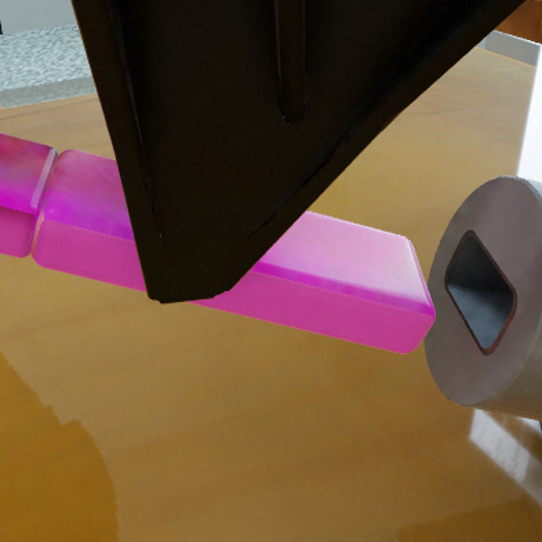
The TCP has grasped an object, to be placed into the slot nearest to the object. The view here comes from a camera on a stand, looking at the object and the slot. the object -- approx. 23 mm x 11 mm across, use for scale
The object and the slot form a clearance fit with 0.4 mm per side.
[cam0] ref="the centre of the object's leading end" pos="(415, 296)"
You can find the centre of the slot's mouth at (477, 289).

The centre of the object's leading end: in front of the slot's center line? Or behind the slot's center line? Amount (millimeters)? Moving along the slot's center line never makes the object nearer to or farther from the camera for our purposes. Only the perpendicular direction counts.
in front, 2 mm

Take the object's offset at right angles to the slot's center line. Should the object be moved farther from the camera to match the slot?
Yes

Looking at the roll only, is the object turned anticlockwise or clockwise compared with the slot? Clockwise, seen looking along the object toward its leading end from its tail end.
clockwise

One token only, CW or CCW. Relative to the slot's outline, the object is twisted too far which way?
CW
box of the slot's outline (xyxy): [444, 229, 517, 355]
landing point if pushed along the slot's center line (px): (478, 309)
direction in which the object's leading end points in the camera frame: [0.96, 0.24, 0.15]
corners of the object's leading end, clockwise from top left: (415, 236), (444, 317), (415, 361), (391, 277)

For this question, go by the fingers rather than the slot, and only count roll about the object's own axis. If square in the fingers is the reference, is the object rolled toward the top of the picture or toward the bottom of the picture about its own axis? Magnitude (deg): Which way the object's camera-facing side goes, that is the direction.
down, 6°

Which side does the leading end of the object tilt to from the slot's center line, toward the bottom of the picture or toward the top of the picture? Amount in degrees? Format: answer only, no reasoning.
down, 2°

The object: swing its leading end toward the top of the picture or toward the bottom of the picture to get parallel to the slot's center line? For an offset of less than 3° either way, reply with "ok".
ok
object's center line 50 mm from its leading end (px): (137, 225)

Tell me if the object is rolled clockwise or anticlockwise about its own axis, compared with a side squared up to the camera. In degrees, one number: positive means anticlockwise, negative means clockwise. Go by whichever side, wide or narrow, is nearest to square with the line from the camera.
-35
